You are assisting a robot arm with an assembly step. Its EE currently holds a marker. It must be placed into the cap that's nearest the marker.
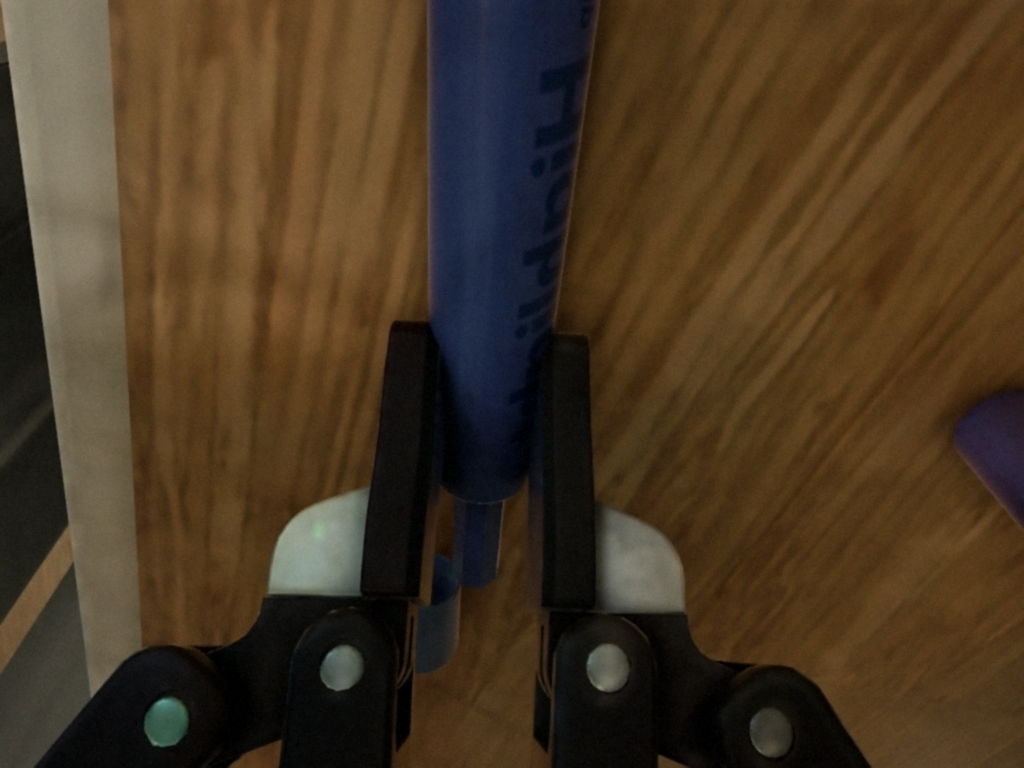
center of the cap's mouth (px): (427, 578)
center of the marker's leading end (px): (475, 568)
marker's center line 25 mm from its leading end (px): (481, 475)
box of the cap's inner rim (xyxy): [396, 554, 457, 605]
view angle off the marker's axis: 38°
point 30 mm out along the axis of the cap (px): (439, 482)
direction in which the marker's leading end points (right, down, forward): [-0.08, 0.80, 0.60]
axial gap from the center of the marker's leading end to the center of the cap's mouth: 17.3 mm
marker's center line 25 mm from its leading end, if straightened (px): (493, 476)
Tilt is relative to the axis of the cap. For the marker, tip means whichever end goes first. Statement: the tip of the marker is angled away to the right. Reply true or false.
true
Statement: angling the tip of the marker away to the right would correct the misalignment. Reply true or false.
false
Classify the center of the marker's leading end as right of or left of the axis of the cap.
right
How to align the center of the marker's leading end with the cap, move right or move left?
left
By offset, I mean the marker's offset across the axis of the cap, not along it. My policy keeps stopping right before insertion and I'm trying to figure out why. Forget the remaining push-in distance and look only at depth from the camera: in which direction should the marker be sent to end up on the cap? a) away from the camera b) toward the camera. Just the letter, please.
a
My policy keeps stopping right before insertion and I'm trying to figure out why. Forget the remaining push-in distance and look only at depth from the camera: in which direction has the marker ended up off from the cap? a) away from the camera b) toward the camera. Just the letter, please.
b
